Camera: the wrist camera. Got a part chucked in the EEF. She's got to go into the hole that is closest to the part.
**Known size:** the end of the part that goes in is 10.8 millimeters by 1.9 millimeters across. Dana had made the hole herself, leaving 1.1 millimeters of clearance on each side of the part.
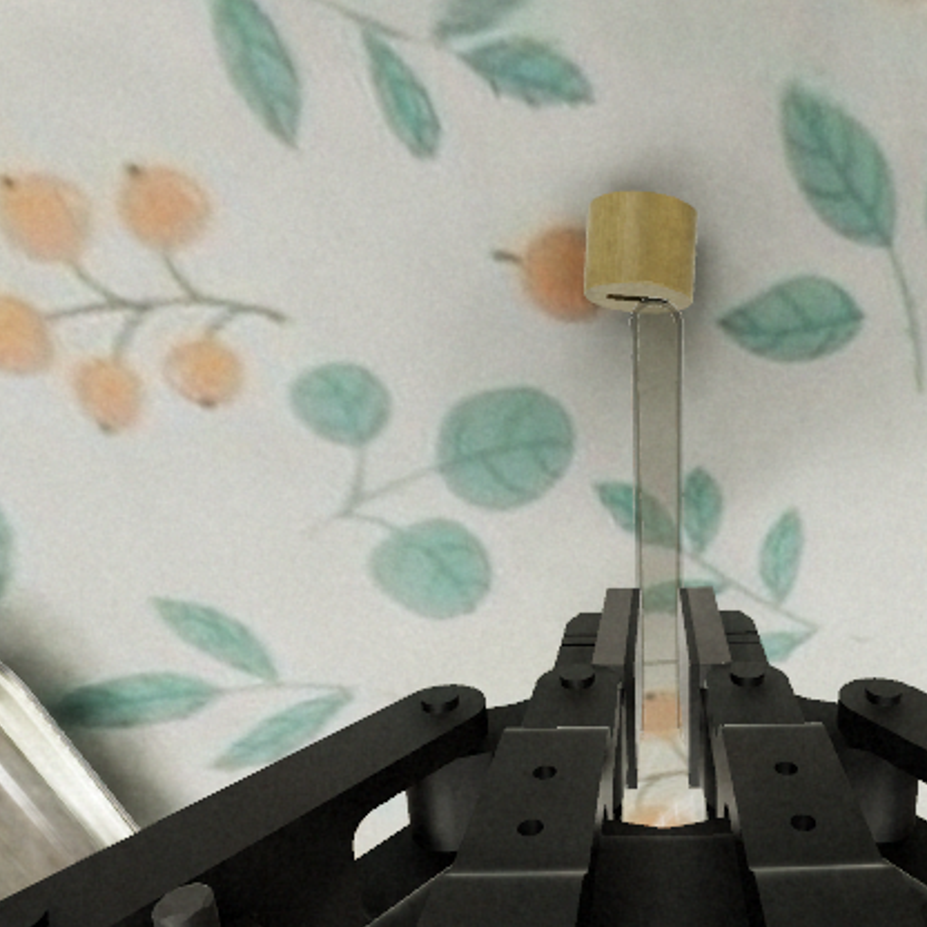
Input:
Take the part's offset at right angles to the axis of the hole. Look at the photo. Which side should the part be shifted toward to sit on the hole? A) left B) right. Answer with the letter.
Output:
A
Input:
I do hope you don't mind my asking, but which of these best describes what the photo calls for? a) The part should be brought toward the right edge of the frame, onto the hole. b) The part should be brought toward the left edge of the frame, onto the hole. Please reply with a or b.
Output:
b
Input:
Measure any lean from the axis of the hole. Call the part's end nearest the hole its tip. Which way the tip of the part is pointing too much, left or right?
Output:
It points too much to the left.
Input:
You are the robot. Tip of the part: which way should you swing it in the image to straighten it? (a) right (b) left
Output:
a
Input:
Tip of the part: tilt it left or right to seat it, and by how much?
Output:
Right by 4°
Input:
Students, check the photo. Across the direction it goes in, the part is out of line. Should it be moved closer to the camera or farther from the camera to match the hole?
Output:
Farther
